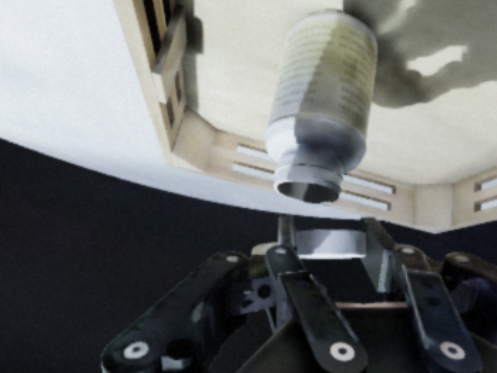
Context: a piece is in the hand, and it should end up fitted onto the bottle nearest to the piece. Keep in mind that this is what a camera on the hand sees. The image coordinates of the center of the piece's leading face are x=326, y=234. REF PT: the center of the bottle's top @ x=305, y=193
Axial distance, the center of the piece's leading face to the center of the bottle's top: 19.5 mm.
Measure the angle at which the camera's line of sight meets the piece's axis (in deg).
83.5°
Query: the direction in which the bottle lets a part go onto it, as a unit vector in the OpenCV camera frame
[0.18, -0.94, 0.28]
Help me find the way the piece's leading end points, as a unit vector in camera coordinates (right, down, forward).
[0.00, -0.98, 0.20]
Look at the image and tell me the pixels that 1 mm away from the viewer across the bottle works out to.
0.6
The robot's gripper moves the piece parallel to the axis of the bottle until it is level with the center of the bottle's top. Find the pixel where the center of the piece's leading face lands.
x=331, y=198
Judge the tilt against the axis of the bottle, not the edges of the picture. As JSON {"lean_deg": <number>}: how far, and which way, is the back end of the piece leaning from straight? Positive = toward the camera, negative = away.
{"lean_deg": -5.1}
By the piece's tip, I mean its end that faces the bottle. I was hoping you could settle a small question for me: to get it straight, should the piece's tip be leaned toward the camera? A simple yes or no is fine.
No
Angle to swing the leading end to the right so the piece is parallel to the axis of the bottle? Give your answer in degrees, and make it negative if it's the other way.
10.0
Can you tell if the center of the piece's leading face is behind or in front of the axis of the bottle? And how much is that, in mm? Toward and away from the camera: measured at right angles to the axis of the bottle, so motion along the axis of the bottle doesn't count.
Can't tell exactly from this view: probably between 2 mm in front and 8 mm behind. I'd look again from closer, or from another side.
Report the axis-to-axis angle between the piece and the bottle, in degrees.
11.2°
